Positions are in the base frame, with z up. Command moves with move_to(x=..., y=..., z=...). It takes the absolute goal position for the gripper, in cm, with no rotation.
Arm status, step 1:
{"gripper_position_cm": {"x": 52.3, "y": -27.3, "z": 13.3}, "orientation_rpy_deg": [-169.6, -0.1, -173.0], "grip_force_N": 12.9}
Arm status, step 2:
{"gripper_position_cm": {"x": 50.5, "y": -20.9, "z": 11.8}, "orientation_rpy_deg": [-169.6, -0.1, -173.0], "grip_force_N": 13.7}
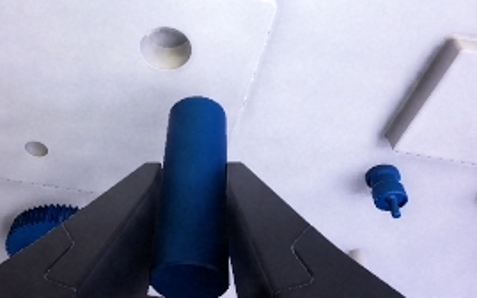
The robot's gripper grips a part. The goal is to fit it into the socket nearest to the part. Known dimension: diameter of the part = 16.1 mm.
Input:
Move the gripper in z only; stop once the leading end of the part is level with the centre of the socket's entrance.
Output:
move_to(x=50.5, y=-20.9, z=8.9)
